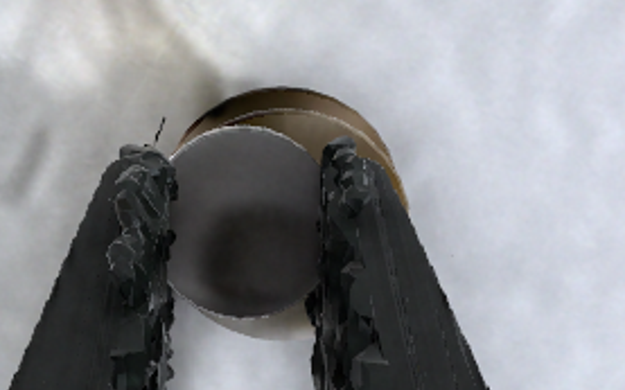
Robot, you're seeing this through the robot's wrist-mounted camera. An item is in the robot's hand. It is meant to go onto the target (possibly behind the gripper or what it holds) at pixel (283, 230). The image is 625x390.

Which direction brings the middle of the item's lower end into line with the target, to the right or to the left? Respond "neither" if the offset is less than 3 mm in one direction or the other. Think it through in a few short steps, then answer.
Leading end at (241, 218), target at (283, 230)
Gap along the axis ≈ 3.6 mm
Pushed straight on, it lands at (241, 203)
Its miss has a component of 40.2 px to the left
Scale that way ≈ 10.69 px/mm
Offset = 40.2 / 10.69 = 3.8 mm
So: right

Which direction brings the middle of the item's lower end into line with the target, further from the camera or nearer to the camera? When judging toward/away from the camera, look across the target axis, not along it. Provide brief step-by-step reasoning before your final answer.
Leading end at (241, 218), target at (283, 230)
Gap along the axis ≈ 3.6 mm
Pushed straight on, it lands at (241, 203)
Its miss has a component of 29.9 px nearer to the camera
Scale that way ≈ 9.84 px/mm
Offset = 29.9 / 9.84 = 3.0 mm
So: further

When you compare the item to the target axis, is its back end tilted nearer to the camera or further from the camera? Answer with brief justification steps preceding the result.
Leading end at (241, 218)
10 mm back along its center line: (243, 235)
If it were straight, that would be at (242, 264)
The difference has a component of 27.5 px nearer to the camera
At about 11.11 px/mm, that's 27.5 / 11.11 = 2.5 mm
Its back end leans asin(2.5 / 10) = 14° that way, so its leading end points further from the camera
So: nearer

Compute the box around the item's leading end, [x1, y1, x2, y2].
[149, 125, 335, 309]

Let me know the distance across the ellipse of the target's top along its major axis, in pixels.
252 px

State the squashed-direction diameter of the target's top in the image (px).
230 px

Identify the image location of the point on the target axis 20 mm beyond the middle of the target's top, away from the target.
(295, 331)
